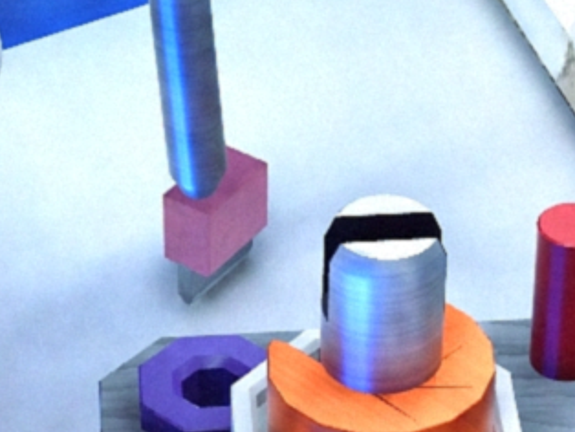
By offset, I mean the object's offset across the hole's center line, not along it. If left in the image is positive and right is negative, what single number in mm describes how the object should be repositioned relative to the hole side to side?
-1 mm
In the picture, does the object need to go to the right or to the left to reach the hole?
It needs to go to the right.
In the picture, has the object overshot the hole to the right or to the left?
It has overshot to the left.
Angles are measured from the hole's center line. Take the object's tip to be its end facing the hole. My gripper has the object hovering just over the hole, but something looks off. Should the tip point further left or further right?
Further left.
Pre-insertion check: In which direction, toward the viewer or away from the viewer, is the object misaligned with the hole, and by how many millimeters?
Away from the viewer, 2 mm
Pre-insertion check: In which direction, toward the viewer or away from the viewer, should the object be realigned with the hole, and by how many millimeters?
Toward the viewer, 2 mm
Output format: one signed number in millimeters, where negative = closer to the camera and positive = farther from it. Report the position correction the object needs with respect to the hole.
-2
